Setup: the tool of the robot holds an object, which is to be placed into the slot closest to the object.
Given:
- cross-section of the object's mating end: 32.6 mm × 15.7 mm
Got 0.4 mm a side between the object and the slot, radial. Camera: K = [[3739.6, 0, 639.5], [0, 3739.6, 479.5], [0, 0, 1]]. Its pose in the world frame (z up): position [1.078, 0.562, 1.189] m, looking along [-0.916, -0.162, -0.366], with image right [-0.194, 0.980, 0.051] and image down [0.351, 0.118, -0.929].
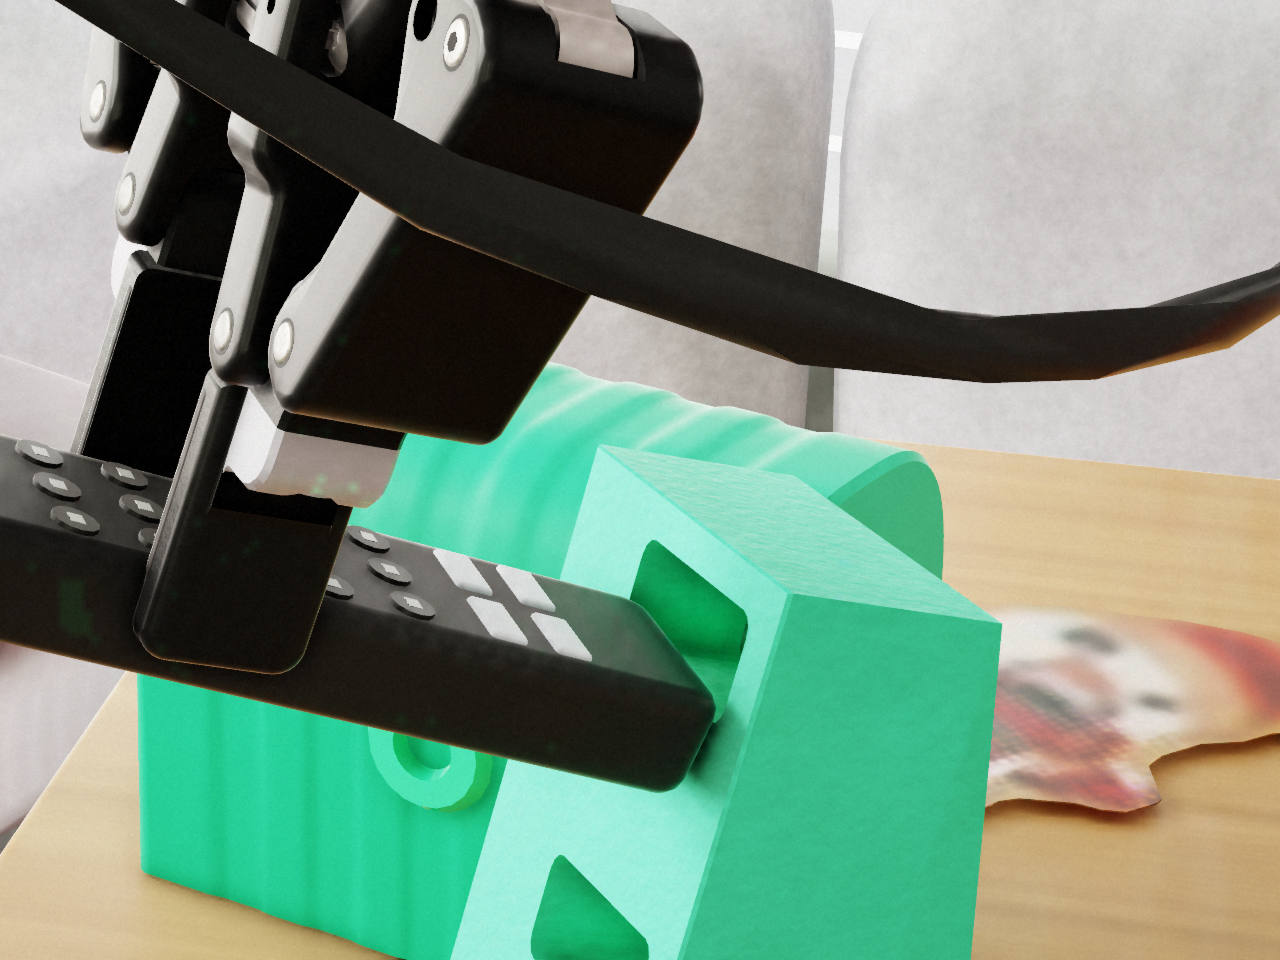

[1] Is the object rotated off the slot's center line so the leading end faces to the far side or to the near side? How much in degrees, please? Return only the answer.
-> 1.5° to the far side
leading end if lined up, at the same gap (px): (675, 628)
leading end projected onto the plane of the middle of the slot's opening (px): (673, 700)
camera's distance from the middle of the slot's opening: 52.0 cm
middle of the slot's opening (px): (682, 629)
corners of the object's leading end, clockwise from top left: (648, 603), (729, 706), (683, 799), (605, 692)

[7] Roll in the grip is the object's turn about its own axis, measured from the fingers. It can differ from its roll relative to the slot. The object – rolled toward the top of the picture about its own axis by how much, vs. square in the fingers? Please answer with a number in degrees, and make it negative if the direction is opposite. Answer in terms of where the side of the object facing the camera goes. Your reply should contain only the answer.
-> -1.0
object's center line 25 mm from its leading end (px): (512, 661)
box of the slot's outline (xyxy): [617, 533, 752, 729]
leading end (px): (665, 699)

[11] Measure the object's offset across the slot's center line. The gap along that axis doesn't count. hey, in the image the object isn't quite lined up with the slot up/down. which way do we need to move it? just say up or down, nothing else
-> up

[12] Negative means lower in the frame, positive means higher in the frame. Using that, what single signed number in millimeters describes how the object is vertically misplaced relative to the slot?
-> -10.0 mm

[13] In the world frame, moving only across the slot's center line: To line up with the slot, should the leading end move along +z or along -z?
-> +z

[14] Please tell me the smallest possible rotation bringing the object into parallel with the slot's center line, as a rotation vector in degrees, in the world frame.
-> [5, 4, 1]
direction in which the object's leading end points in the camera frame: [0.84, 0.23, 0.50]

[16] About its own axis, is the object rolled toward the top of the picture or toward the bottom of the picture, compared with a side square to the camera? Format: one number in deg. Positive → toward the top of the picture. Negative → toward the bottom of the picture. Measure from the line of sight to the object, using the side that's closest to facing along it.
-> -22.6
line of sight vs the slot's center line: 60.2°

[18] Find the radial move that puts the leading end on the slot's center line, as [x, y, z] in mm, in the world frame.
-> [-4.1, 0.1, 9.1]

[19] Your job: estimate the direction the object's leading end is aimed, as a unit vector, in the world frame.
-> [-0.54, 0.77, -0.36]

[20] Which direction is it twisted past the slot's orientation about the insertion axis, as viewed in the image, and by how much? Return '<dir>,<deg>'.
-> clockwise,7.4
